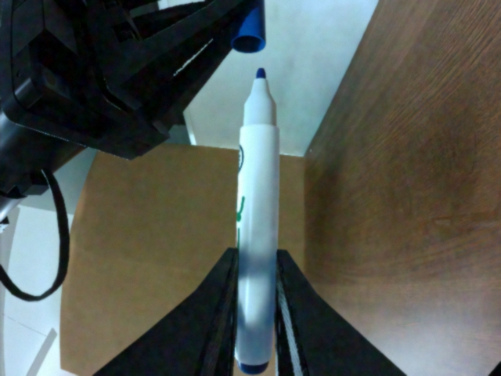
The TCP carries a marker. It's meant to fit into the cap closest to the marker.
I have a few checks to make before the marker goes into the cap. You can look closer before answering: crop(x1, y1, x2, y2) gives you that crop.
crop(200, 0, 320, 120)
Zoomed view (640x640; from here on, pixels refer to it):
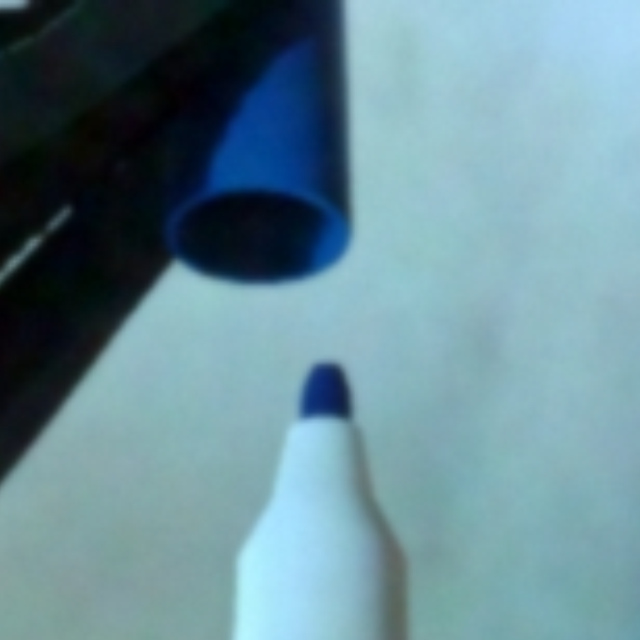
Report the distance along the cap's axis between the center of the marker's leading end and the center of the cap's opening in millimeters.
11 mm
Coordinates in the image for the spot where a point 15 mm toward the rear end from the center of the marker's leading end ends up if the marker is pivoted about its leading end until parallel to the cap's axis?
(325, 533)
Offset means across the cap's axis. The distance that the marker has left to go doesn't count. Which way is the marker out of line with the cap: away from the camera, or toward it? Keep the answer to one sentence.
It is out of line away from the camera.
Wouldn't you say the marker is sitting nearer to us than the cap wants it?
No
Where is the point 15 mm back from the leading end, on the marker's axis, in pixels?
(323, 532)
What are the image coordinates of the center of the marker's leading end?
(326, 362)
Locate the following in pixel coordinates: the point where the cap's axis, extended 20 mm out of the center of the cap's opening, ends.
(252, 449)
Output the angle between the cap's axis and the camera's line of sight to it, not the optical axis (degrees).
56
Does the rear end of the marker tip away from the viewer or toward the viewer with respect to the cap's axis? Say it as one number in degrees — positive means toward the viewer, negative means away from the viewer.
1
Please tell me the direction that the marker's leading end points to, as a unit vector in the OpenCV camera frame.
[0.03, -1.00, 0.05]
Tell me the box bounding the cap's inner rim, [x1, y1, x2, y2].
[174, 190, 339, 279]
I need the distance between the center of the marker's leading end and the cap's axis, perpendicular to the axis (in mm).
6
